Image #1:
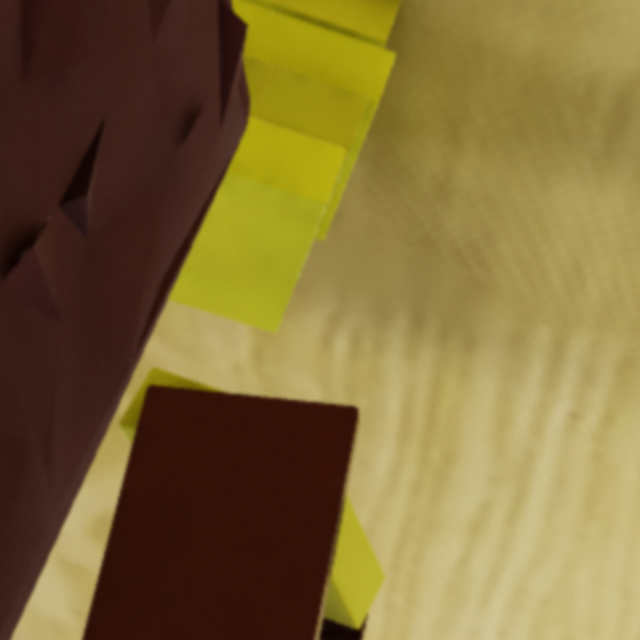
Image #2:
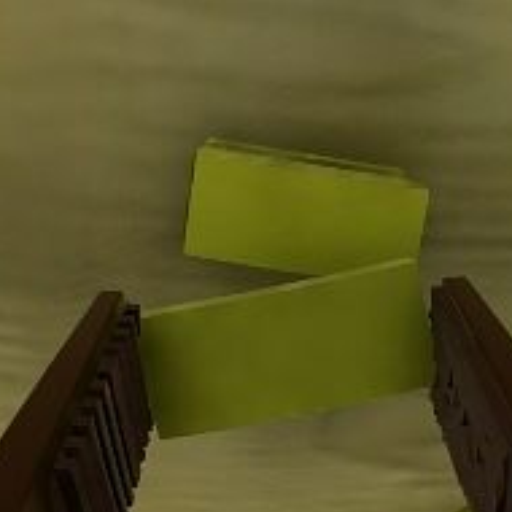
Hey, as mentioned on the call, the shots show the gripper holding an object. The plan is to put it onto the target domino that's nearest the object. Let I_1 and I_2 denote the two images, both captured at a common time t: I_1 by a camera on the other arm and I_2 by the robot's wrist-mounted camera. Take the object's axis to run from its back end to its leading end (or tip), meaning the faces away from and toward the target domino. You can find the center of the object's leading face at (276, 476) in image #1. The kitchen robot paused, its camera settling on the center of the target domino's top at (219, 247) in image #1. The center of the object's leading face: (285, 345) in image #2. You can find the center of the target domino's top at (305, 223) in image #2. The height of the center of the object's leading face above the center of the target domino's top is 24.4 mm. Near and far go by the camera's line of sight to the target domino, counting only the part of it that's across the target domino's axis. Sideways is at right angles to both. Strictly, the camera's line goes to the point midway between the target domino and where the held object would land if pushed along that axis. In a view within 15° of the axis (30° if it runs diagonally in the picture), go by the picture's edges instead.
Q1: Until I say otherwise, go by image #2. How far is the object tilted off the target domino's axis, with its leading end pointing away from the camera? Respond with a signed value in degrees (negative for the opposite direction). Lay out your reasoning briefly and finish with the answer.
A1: Leading end at (285, 345)
10 mm back along its center line: (284, 360)
If it were straight, that would be at (284, 371)
The difference has a component of 9.9 px nearer to the camera
At about 6.02 px/mm, that's 9.9 / 6.02 = 1.6 mm
Its back end leans asin(1.6 / 10) = 9° that way, so its leading end points further from the camera
=> 9

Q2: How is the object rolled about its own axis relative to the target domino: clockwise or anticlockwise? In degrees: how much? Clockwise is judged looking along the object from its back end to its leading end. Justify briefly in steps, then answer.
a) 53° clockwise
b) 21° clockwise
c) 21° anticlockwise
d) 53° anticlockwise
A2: Across its leading end, its midline runs from (151, 369) to (421, 315)
Matched to the target domino, that would run from (148, 321) to (422, 362)
So it's rolled about 21° anticlockwise
=> c

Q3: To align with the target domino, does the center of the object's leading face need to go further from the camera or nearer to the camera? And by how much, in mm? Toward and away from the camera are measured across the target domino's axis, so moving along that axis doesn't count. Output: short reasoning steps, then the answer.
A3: Image #2: leading end at (285, 345), target domino at (305, 223)
Image #1: leading end at (276, 476), target domino at (219, 247)
Let g be the gap along the axis, d the offset away from image #2's camera, and s the offset to the right in image #2
s ≈ -3.1 mm
In image #2 it looks 20.0 mm out along the axis: 0.22 g + 0.97 d + 0.05 s = 20.0
In image #1 it looks 23.0 mm out along the axis: 0.93 g - 0.06 d - 0.36 s = 23.0
Solving: g = 24.5 mm, d = 15.2 mm
=> 15.2 mm nearer
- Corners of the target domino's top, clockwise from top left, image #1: (151, 145), (329, 203), (277, 335), (121, 286)
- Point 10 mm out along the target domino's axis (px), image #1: (190, 322)
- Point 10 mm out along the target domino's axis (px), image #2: (306, 236)
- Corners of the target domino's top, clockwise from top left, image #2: (195, 151), (431, 189), (412, 289), (182, 255)
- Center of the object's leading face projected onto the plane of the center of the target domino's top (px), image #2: (287, 298)
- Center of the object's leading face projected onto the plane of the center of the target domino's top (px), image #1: (341, 290)

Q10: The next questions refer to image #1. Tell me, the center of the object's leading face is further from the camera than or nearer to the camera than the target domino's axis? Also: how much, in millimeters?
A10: 1.2 mm further

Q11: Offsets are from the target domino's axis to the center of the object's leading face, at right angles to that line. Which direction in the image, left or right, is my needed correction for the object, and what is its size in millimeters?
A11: Left, 15.5 mm

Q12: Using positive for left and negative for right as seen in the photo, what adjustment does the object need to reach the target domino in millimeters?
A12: +15.5 mm
